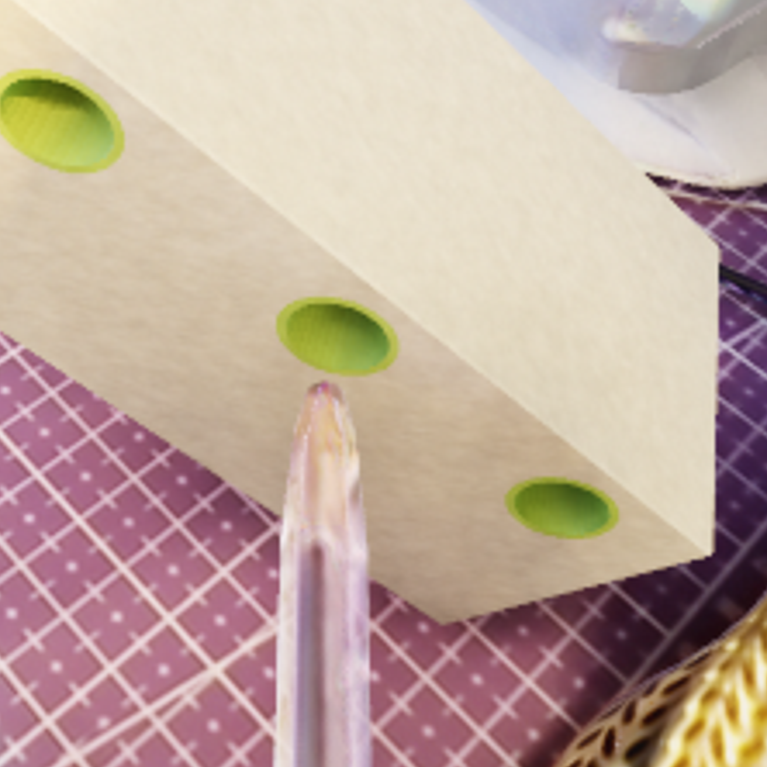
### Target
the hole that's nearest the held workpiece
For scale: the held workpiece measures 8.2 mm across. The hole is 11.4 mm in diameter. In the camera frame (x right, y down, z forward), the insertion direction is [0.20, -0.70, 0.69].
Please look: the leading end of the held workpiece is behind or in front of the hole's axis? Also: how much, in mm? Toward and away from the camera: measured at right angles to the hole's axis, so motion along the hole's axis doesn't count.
0 mm
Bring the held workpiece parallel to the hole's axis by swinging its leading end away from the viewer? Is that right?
Yes
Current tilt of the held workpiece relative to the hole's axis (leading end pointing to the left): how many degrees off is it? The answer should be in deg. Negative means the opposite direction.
13
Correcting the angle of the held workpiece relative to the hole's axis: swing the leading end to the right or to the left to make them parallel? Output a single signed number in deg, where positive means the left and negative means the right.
-13
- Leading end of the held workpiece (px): [324, 381]
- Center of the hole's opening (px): [337, 337]
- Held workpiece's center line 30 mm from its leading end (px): [323, 672]
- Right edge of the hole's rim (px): [388, 351]
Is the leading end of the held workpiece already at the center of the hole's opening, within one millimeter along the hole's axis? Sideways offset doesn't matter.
No
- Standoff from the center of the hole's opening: 6 mm
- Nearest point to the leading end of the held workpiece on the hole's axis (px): [324, 381]
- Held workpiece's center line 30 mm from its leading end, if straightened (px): [247, 656]
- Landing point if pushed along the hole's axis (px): [337, 337]
